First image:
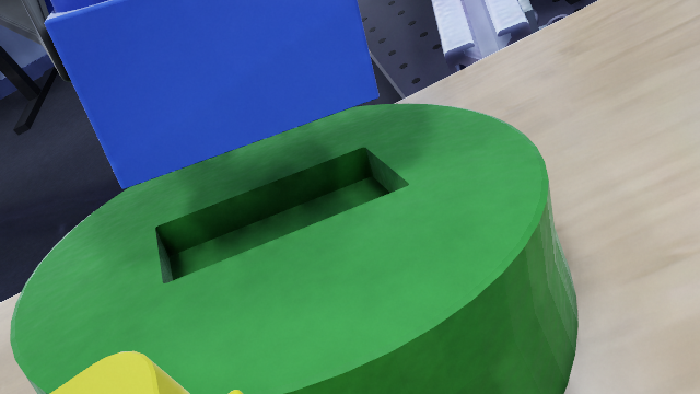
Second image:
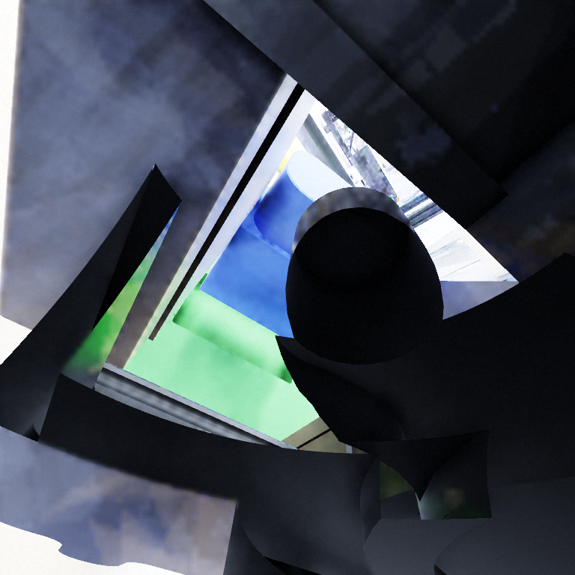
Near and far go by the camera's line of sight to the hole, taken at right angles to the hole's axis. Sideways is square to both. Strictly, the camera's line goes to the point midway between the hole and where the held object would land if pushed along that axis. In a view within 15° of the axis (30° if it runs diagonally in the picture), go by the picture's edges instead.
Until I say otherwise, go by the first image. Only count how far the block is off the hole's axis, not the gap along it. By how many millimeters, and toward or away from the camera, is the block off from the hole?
1.7 mm toward the camera.
